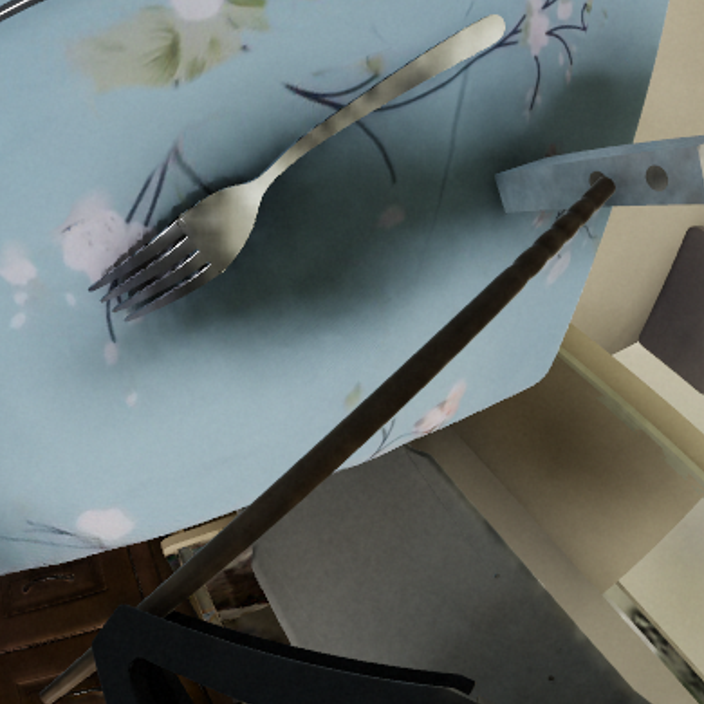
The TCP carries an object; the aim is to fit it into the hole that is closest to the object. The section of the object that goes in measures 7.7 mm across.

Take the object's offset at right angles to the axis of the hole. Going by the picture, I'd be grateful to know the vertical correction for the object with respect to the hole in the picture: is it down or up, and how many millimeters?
Up, 2.0 mm
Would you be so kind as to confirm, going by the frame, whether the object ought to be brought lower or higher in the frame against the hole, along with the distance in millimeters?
Higher, 2.0 mm
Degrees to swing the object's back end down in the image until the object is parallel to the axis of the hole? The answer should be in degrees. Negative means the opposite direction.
-13
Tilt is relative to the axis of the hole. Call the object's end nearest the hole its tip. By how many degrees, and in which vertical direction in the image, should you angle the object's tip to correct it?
13° down
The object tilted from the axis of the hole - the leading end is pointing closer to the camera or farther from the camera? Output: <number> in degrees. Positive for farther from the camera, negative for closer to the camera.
5
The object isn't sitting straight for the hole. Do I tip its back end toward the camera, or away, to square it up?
Away
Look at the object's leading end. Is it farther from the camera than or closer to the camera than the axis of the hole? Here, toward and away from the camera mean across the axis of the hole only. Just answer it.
closer
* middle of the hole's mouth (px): [598, 182]
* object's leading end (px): [607, 184]
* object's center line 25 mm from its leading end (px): [578, 214]
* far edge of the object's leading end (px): [600, 188]
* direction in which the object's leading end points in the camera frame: [0.71, -0.62, 0.34]
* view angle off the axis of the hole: 39 degrees
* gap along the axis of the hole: 3.6 mm
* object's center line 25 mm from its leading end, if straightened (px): [567, 201]
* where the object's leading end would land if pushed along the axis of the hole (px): [612, 182]
